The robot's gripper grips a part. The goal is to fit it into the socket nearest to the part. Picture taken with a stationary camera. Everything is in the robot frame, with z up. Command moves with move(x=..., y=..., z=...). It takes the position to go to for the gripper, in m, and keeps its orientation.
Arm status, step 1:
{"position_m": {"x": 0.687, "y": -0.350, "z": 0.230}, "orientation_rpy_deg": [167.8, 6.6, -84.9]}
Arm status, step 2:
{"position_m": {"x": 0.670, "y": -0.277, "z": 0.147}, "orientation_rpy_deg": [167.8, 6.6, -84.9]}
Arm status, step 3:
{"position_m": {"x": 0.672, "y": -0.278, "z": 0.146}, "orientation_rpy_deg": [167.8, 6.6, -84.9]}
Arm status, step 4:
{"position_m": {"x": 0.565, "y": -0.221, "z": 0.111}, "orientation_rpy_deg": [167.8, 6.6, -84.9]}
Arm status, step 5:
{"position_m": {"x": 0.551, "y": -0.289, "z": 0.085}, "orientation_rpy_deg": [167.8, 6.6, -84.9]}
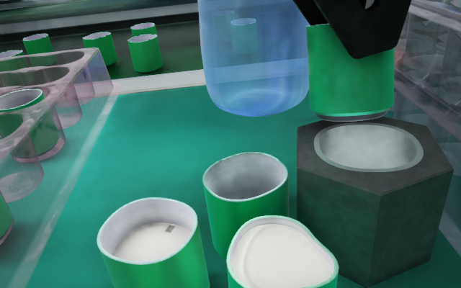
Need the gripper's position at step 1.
{"x": 0.687, "y": -0.350, "z": 0.230}
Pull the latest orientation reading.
[167.8, 6.6, -84.9]
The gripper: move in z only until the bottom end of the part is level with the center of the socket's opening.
move(x=0.551, y=-0.289, z=0.082)
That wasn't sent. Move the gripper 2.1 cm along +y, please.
move(x=0.551, y=-0.268, z=0.085)
